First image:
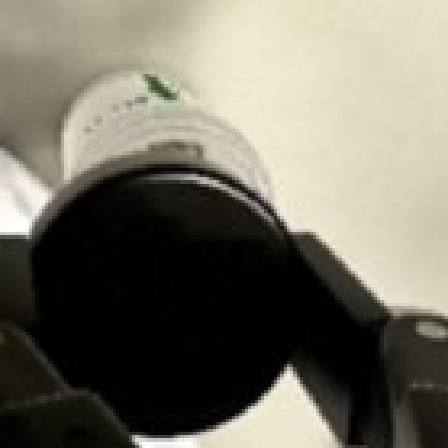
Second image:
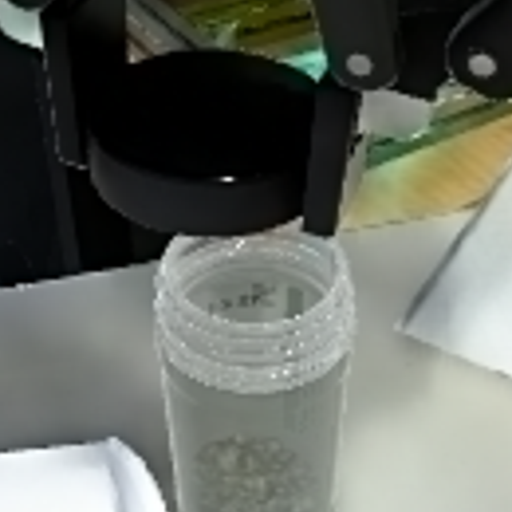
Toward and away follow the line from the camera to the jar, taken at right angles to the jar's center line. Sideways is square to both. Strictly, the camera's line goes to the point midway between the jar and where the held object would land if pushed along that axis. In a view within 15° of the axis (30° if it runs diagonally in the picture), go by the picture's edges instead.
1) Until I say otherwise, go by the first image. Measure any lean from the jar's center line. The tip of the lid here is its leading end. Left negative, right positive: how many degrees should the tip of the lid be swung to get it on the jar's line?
2°

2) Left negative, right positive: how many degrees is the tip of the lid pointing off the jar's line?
-2°

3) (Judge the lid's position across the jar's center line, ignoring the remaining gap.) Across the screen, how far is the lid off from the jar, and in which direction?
8.9 mm to the left
